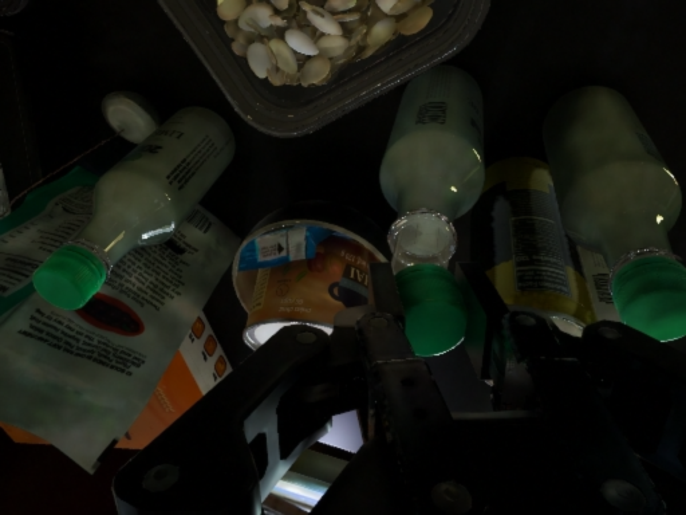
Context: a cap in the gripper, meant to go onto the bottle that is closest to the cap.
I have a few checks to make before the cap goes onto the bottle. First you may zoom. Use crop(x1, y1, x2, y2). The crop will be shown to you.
crop(350, 230, 490, 370)
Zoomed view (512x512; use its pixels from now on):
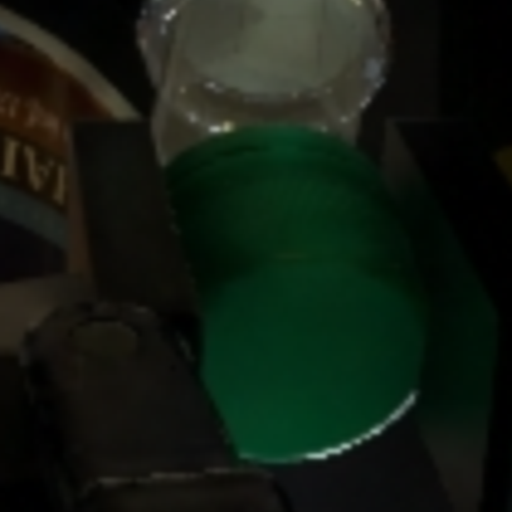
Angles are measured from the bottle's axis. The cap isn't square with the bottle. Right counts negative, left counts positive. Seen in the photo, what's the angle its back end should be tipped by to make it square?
13°
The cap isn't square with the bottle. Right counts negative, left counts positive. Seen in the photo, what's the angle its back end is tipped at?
-13°
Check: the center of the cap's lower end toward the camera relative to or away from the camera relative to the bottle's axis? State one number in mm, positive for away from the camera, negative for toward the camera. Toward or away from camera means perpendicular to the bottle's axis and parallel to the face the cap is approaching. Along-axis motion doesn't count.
-0.2
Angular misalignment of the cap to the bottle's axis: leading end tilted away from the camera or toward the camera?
away
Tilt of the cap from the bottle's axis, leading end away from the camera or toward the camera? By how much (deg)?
away, 4°
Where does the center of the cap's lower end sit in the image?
x=260, y=232
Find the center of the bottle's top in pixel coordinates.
x=250, y=138
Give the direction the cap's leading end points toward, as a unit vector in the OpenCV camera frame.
[-0.03, -0.56, 0.83]
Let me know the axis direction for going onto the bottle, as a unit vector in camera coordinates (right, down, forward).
[0.20, -0.60, 0.77]
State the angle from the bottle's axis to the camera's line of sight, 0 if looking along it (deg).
39°
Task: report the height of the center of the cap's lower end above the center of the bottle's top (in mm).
14.1 mm
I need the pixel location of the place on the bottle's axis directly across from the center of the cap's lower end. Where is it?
x=237, y=230
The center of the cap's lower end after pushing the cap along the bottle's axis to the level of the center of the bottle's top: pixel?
x=272, y=139
